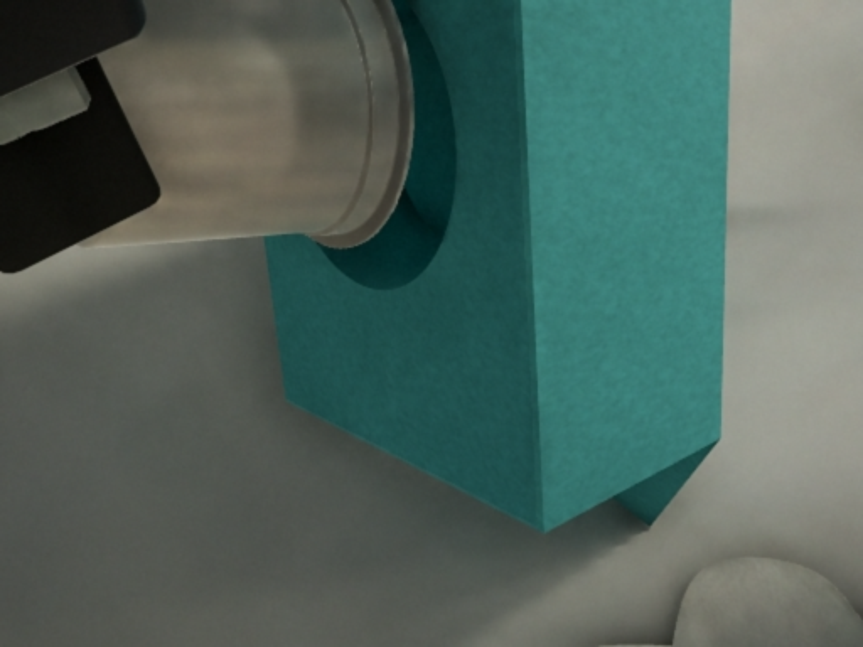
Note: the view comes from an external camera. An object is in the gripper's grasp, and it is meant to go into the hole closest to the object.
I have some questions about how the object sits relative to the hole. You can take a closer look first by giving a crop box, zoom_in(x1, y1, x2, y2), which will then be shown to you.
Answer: zoom_in(80, 0, 610, 530)
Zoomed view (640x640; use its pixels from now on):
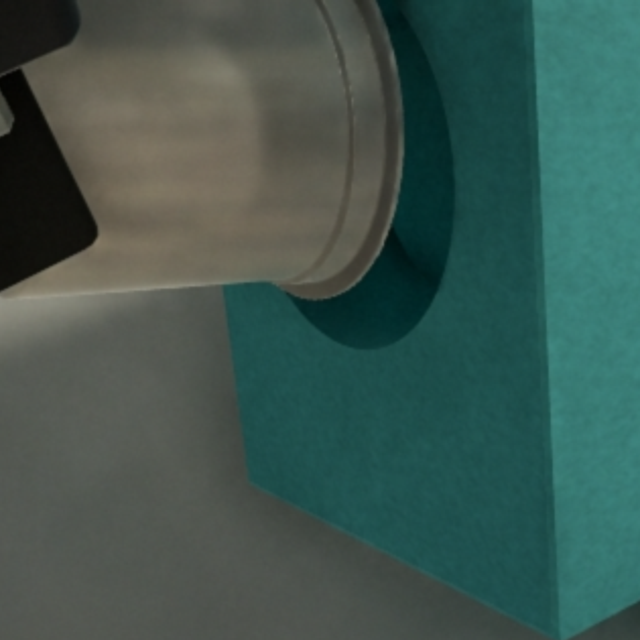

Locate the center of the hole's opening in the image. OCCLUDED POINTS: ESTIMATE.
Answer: (332, 165)

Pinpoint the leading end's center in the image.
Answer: (294, 120)

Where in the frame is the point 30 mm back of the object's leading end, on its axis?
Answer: (88, 133)

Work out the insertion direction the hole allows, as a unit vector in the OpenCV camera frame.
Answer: [0.78, -0.24, 0.58]

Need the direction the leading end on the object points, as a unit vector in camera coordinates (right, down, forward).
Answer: [0.78, -0.21, 0.59]

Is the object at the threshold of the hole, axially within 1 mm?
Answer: no

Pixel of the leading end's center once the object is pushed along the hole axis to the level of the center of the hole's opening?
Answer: (319, 118)

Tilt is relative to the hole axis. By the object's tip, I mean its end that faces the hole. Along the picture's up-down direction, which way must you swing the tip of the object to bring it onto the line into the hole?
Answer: Upward

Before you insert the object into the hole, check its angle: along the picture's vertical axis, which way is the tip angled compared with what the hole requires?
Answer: Down

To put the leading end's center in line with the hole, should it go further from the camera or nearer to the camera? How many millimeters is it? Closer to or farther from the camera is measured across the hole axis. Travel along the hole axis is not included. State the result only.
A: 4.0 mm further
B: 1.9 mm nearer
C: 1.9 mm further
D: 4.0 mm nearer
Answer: B

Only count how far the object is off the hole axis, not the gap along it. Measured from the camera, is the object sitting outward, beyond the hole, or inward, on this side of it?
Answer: Outward
